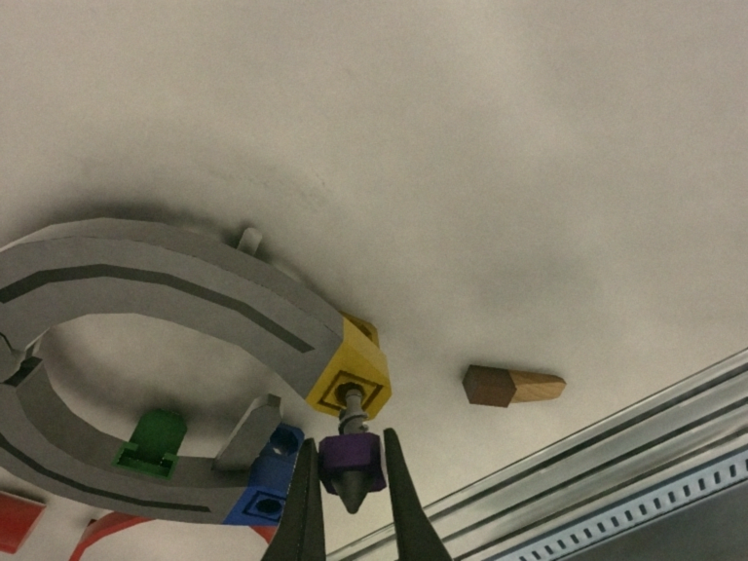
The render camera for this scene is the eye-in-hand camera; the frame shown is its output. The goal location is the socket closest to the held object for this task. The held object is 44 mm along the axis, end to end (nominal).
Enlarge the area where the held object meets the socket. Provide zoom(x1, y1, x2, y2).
zoom(290, 370, 420, 500)
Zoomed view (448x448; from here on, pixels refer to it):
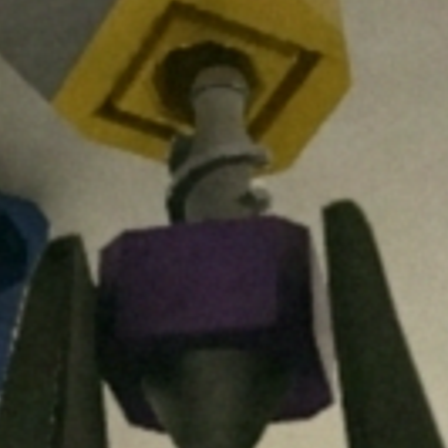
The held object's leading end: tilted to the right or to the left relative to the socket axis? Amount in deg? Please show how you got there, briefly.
Leading end at (219, 77)
30 mm back along its center line: (217, 339)
If it were straight, that would be at (230, 307)
The difference has a component of 14.3 px to the left
At about 10.37 px/mm, that's 14.3 / 10.37 = 1.4 mm
Its back end leans asin(1.4 / 30) = 3° that way, so its leading end points to the right
=> Right, 3 degrees
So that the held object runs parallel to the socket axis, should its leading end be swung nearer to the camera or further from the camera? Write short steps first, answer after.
If it were straight, the held object would be seen about 45° from end-on
It's seen about 55° from end-on
Its back end leans 55 - 45 = 10° further from the camera, so its leading end points nearer to the camera
=> Further
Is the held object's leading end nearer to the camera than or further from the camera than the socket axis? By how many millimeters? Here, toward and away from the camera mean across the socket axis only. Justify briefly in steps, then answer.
Leading end at (219, 77), socket at (205, 85)
Gap along the axis ≈ 2.3 mm
Pushed straight in, it lands at (219, 62)
Its miss has a component of 22.2 px nearer to the camera
Scale that way ≈ 6.3 px/mm
Offset = 22.2 / 6.3 = 3.5 mm
=> Nearer, 3.5 mm
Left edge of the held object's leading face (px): (192, 77)
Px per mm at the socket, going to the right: 8.6
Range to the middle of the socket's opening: 16.8 cm
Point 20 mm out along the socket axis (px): (209, 227)
